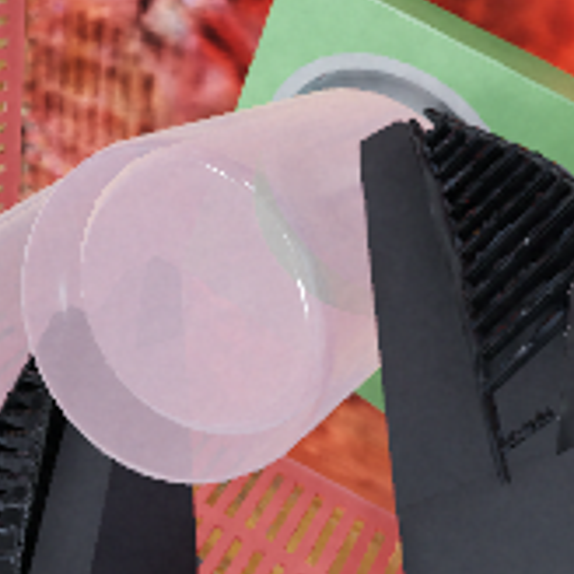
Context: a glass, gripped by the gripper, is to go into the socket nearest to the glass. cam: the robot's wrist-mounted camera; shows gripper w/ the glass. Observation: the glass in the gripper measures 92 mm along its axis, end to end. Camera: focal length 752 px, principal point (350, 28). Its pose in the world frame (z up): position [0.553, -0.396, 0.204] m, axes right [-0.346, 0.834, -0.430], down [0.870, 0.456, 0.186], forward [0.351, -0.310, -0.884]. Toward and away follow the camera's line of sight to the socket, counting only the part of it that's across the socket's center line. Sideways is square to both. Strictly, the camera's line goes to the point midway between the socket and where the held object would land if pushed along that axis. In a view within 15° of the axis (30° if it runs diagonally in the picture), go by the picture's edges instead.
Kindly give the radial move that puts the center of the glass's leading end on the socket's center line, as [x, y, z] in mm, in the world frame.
[0.2, -0.8, 0.0]
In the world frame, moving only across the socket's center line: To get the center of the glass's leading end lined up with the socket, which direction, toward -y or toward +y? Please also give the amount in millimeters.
1 mm -y
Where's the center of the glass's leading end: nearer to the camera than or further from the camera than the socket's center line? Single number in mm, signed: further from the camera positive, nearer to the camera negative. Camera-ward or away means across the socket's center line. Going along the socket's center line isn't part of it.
0
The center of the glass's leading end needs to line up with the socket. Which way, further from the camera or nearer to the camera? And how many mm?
0 mm
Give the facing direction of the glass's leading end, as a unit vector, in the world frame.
[0.26, 0.01, -0.96]
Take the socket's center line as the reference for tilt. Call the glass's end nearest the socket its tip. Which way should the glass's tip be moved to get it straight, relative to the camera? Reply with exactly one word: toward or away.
toward
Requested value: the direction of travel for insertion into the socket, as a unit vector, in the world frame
[0.00, 0.00, -1.00]
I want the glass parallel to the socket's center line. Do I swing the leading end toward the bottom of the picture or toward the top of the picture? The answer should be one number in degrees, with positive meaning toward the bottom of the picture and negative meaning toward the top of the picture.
-6
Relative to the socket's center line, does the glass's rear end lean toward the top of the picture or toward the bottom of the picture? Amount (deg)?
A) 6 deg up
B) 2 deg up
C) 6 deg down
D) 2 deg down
A
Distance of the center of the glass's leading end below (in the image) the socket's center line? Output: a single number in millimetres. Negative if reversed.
1
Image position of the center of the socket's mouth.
(380, 179)
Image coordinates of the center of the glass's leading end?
(357, 204)
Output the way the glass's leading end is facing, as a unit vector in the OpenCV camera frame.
[0.34, 0.06, 0.94]
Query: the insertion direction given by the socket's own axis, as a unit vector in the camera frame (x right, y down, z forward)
[0.43, -0.19, 0.88]
